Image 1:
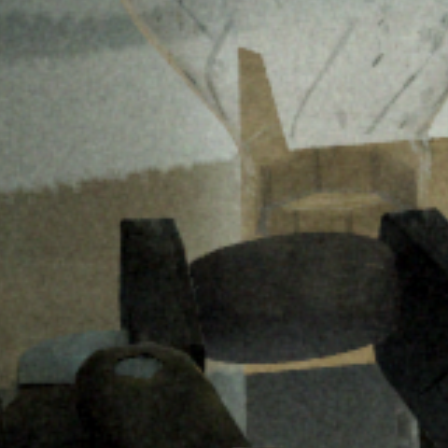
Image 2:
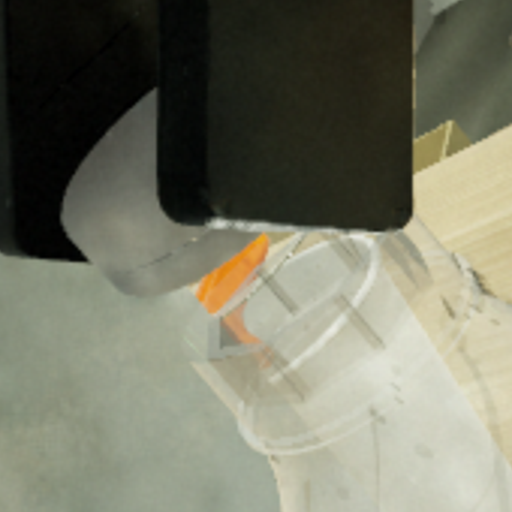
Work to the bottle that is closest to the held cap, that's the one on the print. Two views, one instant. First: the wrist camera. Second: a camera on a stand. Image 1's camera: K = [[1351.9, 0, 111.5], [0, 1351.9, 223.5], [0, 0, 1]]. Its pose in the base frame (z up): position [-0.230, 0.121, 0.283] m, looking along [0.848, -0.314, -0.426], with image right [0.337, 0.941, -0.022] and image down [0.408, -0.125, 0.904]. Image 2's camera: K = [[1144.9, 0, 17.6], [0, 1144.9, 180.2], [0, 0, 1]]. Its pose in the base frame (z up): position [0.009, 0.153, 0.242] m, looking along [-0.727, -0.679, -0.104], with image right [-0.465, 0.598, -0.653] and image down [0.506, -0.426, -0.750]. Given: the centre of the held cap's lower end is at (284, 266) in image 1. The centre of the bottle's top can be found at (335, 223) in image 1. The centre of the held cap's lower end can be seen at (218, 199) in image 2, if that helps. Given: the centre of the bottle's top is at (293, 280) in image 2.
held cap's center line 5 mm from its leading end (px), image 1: (289, 305)
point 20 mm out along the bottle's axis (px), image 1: (342, 370)
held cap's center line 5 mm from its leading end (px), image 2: (186, 162)
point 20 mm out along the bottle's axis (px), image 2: (151, 112)
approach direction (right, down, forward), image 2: [0.65, 0.75, 0.10]
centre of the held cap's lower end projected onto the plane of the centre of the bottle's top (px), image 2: (271, 261)
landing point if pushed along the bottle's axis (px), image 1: (282, 206)
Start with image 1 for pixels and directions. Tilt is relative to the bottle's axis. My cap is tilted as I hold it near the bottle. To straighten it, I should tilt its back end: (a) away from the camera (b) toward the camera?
b
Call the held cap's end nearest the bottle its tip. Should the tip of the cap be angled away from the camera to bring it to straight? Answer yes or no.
yes
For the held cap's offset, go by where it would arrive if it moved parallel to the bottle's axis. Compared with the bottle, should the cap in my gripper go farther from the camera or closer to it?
It should go farther from the camera.
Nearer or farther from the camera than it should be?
nearer
